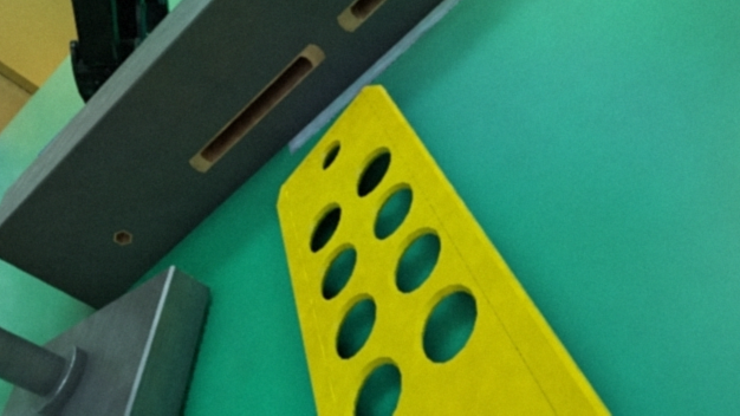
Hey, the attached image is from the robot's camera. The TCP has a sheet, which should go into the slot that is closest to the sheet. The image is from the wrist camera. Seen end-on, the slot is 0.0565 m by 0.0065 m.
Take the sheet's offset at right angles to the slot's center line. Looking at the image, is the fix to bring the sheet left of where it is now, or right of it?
The fix is to bring it left.
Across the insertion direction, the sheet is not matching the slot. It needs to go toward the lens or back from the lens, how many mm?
Back from the lens, 2.9 mm.
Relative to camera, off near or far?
Near
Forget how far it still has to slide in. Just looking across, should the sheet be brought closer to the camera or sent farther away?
farther away
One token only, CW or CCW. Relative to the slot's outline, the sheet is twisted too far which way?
CCW
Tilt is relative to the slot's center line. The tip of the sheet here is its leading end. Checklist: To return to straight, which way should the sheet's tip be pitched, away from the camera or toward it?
The tip should be pitched 7° toward the camera.
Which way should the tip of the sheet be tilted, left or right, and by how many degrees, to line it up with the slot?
Right, 3 degrees
